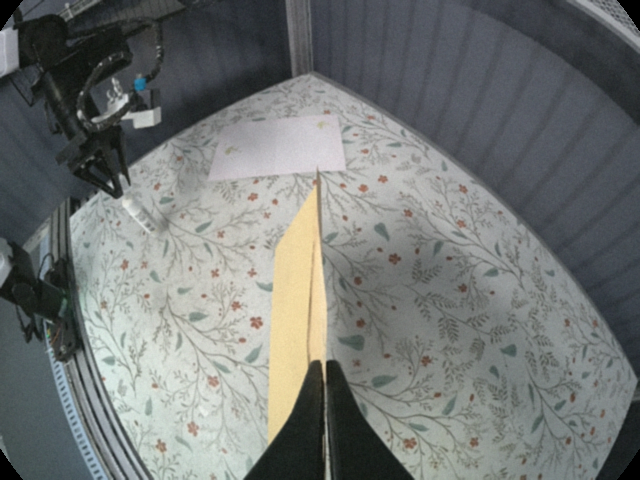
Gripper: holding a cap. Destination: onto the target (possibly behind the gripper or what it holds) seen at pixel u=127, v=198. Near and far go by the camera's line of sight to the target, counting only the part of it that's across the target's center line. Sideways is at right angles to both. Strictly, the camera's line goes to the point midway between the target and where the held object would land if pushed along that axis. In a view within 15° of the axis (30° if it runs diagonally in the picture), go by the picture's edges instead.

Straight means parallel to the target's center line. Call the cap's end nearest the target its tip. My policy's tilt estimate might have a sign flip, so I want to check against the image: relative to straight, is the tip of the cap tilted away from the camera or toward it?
The tip is tilted toward the camera.
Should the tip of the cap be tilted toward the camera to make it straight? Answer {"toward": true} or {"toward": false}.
{"toward": false}
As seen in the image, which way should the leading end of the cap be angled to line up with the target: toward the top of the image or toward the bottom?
top
